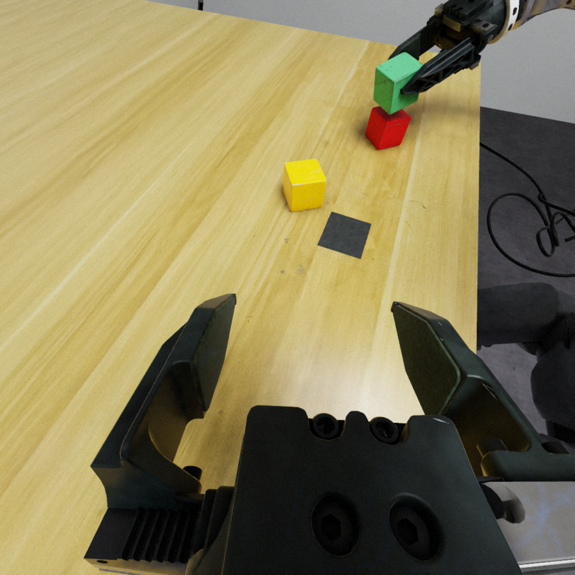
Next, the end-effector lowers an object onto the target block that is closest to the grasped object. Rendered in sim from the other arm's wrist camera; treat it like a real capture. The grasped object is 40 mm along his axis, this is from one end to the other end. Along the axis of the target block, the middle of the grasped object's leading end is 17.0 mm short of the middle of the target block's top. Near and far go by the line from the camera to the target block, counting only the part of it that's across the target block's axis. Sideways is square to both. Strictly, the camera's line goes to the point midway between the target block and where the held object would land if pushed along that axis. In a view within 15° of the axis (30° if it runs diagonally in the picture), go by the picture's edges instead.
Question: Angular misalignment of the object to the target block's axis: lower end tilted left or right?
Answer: Right
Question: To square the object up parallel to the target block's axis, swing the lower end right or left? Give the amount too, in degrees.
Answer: Left, 11°
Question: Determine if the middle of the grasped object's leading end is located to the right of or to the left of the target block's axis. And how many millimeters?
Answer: Left, 1.4 mm
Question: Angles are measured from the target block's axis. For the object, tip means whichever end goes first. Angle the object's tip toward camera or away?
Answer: toward
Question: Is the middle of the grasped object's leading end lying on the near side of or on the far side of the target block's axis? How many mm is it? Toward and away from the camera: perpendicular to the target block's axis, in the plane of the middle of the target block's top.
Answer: Can't tell exactly from this view: probably between 16.0 mm to the near side and 4.0 mm to the near side. I'd look again from closer, or from another side.
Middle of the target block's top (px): [391, 112]
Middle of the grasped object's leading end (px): [394, 100]
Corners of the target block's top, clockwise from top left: [371, 107], [396, 102], [412, 117], [387, 122]
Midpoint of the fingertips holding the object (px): [390, 83]
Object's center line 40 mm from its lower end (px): [399, 66]
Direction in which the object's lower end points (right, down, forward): [0.22, 0.38, 0.90]
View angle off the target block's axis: 65°
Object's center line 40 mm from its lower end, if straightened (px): [407, 63]
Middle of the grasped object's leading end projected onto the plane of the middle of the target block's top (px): [390, 114]
